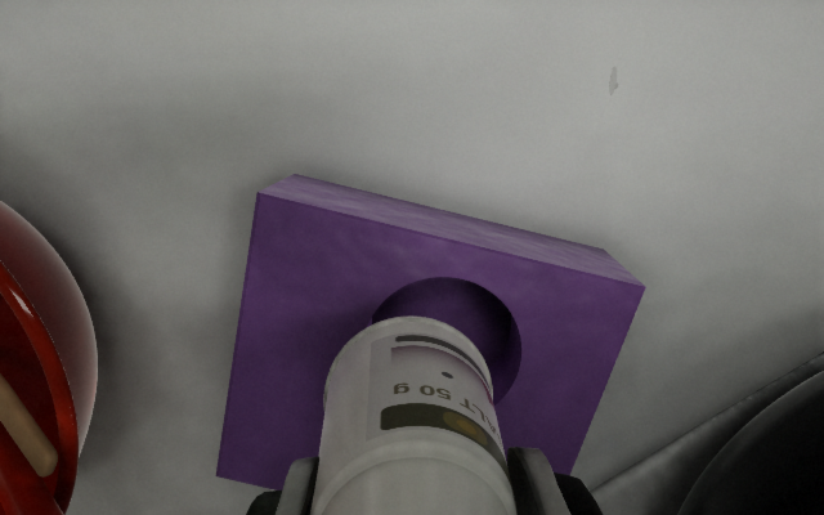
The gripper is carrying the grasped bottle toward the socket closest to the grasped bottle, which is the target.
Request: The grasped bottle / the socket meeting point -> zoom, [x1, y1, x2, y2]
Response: [210, 135, 590, 515]
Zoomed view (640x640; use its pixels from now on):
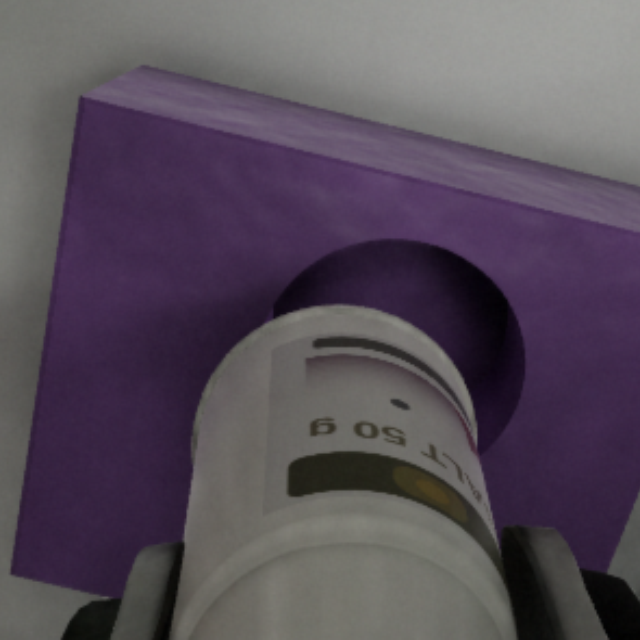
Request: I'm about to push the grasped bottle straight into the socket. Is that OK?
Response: Not yet. Swing the grasped bottle's back end 4° to the left and 5° further from the camera, pivoting on its leading end. Move the grasped bottle 8.8 mm to the right and 5.3 mm nearer to the camera. Then guide it straight in.
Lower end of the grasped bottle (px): (334, 440)
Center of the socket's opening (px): (390, 369)
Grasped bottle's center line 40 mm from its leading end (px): (338, 605)
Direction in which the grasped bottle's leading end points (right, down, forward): [-0.02, -0.21, 0.98]
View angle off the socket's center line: 28°
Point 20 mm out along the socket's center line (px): (391, 431)
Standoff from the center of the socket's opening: 15.2 mm
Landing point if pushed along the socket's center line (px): (339, 393)
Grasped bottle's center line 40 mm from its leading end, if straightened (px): (315, 631)
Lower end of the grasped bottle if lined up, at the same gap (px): (390, 414)
